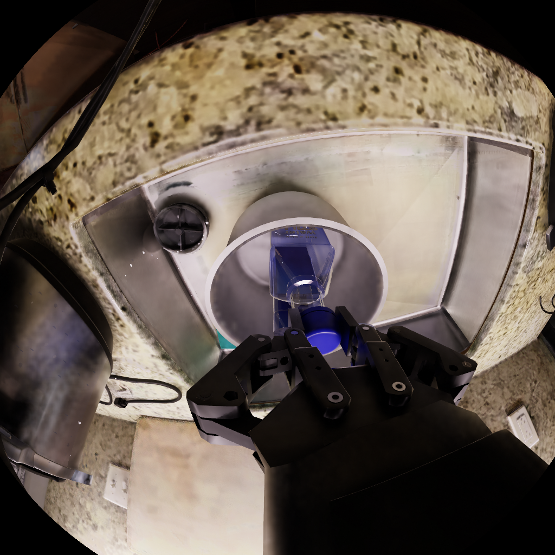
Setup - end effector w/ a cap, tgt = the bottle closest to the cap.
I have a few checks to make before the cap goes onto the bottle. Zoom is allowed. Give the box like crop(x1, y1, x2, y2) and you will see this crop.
crop(260, 260, 360, 360)
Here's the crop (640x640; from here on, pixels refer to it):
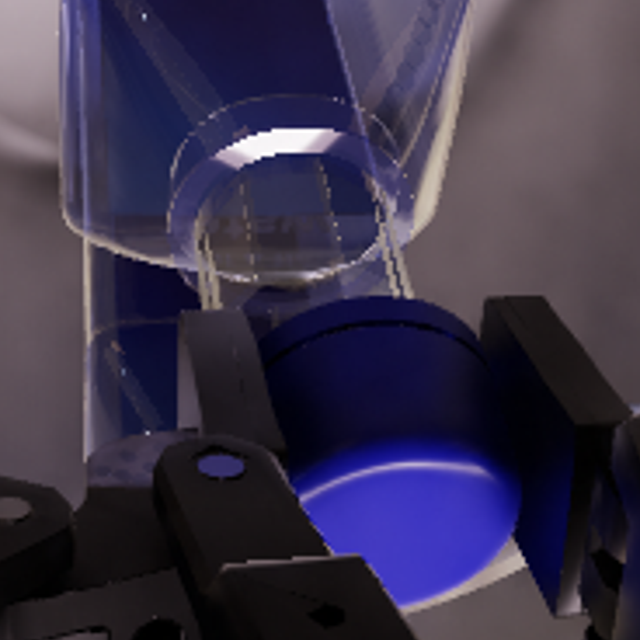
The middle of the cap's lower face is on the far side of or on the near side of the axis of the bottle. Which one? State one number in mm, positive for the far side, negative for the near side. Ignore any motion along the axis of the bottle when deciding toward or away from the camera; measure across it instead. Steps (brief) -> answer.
Leading end at [359, 394], bottle at [313, 343]
Gap along the axis ≈ 3.0 mm
Pushed straight on, it lands at [355, 376]
Its miss has a component of 41.0 px to the far side
Scale that way ≈ 5.79 px/mm
Offset = 41.0 / 5.79 = 7.1 mm
Final answer: 7.1
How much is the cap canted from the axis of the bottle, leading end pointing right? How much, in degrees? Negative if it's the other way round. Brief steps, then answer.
Leading end at [359, 394]
20 mm back along its center line: [386, 522]
If it were straight, that would be at [386, 525]
The difference has a component of 0.6 px right
At about 9.13 px/mm, that's 0.6 / 9.13 = 0.1 mm
Its tail end leans asin(0.1 / 20) = 0° that way
Final answer: 0
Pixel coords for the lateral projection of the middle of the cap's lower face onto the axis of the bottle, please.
[317, 361]
